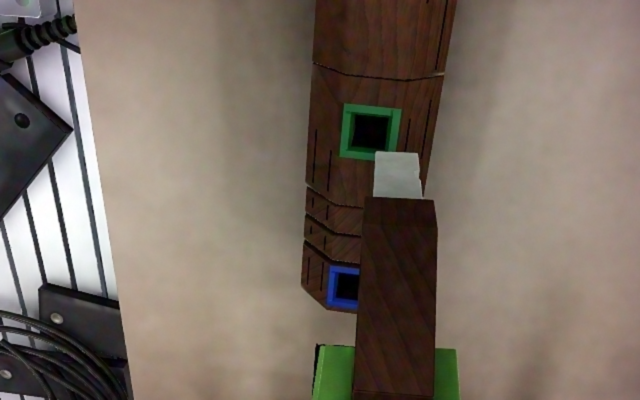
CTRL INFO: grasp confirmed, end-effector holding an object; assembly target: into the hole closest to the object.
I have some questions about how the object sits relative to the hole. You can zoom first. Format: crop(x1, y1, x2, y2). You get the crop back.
crop(270, 60, 510, 300)
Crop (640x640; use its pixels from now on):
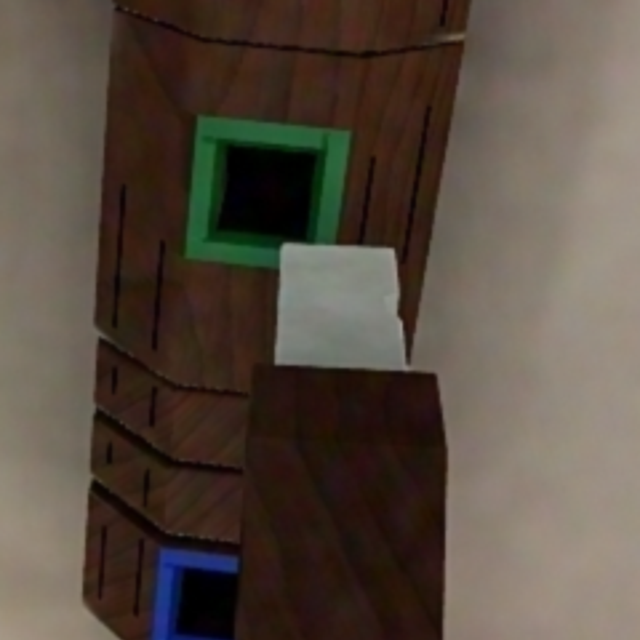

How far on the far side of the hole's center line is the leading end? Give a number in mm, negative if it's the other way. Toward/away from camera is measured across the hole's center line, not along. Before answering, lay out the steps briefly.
Leading end at [334, 280], hole at [265, 196]
Gap along the axis ≈ 41.4 mm
Pushed straight in, it lands at [335, 166]
Its miss has a component of 34.9 px toward the camera
Scale that way ≈ 6.95 px/mm
Offset = 34.9 / 6.95 = 5.0 mm
Final answer: -5.0

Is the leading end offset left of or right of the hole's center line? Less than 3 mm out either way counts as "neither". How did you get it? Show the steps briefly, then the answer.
Leading end at [334, 280], hole at [265, 196]
Gap along the axis ≈ 41.4 mm
Pushed straight in, it lands at [335, 166]
Its miss has a component of 67.4 px right
Scale that way ≈ 7.29 px/mm
Offset = 67.4 / 7.29 = 9.2 mm
Final answer: right

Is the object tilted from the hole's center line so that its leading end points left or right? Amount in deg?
left, 1°

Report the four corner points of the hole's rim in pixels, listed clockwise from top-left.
[219, 142], [322, 152], [310, 249], [210, 238]

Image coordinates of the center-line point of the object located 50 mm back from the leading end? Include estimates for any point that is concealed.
[338, 562]

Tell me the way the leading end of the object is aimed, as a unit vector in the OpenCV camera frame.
[0.11, -0.51, 0.85]

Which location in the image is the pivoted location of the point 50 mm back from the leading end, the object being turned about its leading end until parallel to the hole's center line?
[330, 519]
